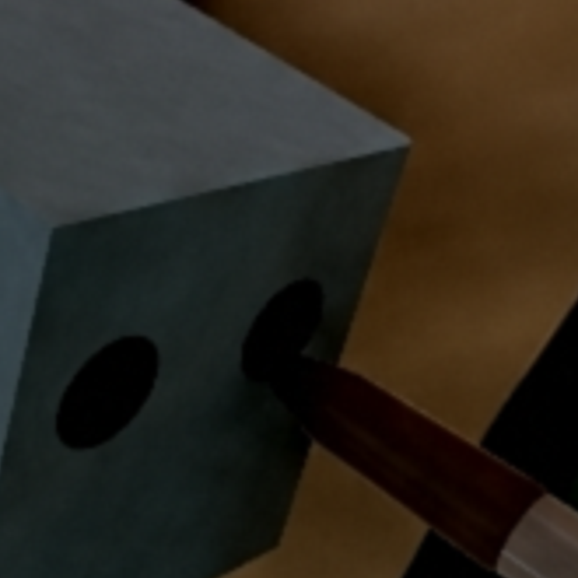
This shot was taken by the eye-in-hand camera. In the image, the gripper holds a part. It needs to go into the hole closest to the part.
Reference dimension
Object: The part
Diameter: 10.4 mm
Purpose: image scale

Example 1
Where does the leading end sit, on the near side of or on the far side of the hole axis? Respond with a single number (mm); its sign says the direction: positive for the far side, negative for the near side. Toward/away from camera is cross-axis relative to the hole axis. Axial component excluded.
-0.3
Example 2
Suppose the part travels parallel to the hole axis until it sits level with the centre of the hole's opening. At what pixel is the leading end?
(262, 357)
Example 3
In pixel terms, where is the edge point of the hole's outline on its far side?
(305, 346)
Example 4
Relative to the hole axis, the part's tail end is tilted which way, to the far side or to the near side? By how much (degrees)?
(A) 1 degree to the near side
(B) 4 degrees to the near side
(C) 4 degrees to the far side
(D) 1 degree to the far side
C
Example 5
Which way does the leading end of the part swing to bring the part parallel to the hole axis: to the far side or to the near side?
Far side
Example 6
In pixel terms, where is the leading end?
(268, 361)
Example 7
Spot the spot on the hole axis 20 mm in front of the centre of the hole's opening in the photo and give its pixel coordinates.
(423, 426)
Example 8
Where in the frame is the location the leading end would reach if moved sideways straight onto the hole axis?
(288, 334)
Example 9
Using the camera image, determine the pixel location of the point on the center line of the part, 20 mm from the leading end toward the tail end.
(414, 459)
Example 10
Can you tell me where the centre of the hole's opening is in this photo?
(283, 330)
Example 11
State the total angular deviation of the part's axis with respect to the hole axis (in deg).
4
